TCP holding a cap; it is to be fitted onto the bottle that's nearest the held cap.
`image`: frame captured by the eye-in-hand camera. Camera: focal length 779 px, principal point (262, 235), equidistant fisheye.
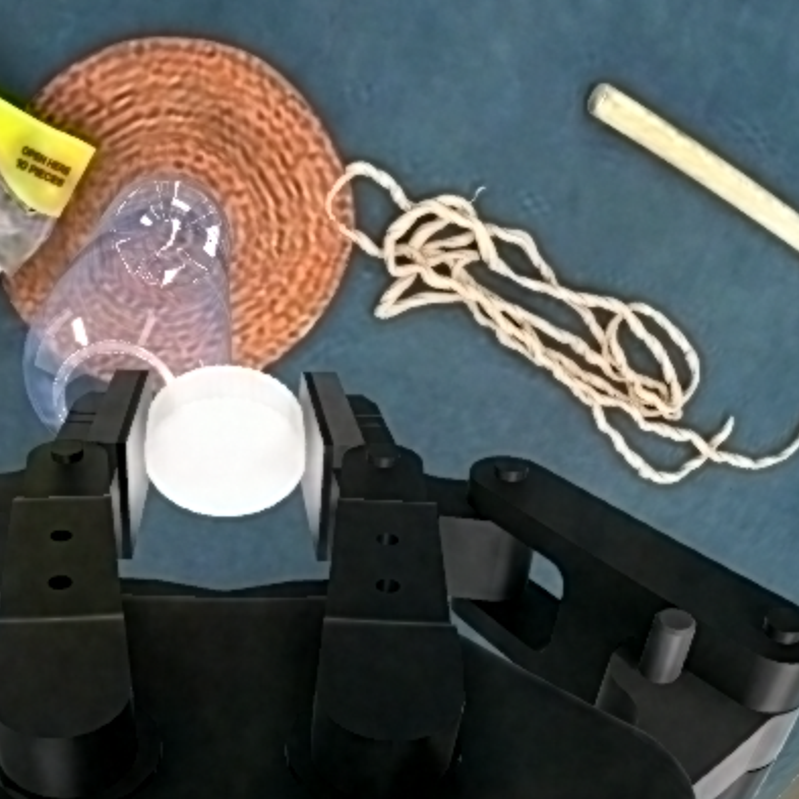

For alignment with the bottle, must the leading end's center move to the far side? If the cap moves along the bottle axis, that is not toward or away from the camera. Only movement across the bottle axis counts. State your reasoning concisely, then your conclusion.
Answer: Leading end at (225, 427), bottle at (116, 402)
Gap along the axis ≈ 24.4 mm
Pushed straight on, it lands at (225, 375)
Its miss has a component of 42.2 px to the near side
Scale that way ≈ 3.87 px/mm
Offset = 42.2 / 3.87 = 10.9 mm
=> yes
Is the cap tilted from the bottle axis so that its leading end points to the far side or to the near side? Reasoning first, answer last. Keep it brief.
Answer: If it were straight, the cap would be seen about 29° from end-on
It's seen about 41° from end-on
Its back end leans 41 - 29 = 12° to the far side, so its leading end points to the near side
=> near side
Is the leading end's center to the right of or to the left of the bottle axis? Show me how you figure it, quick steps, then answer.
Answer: Leading end at (225, 427), bottle at (116, 402)
Gap along the axis ≈ 24.4 mm
Pushed straight on, it lands at (225, 375)
Its miss has a component of 104.4 px right
Scale that way ≈ 4.34 px/mm
Offset = 104.4 / 4.34 = 24.1 mm
=> right
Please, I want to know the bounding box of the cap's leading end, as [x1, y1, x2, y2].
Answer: [146, 364, 304, 482]
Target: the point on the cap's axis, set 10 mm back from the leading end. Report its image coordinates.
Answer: (225, 461)
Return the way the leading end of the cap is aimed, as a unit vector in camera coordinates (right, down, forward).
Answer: [-0.03, -0.45, 0.89]
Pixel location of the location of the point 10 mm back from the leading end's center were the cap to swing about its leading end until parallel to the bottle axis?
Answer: (225, 452)
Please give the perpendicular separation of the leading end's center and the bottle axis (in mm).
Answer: 26.4 mm
